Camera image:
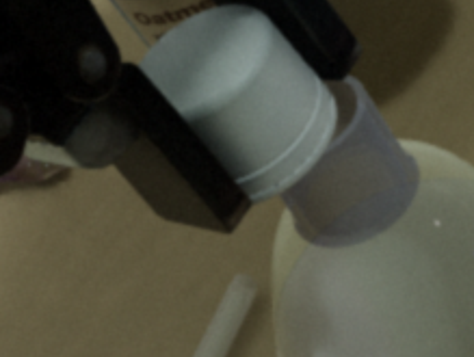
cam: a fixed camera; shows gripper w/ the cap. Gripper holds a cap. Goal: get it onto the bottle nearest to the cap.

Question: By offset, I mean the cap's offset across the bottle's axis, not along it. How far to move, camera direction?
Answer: 2.8 mm away from the camera.
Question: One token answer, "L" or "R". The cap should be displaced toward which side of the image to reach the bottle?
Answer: R
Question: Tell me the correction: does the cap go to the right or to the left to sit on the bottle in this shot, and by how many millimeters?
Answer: To the right, 8.8 millimeters
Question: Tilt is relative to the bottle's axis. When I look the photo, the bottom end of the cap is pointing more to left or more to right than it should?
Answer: right
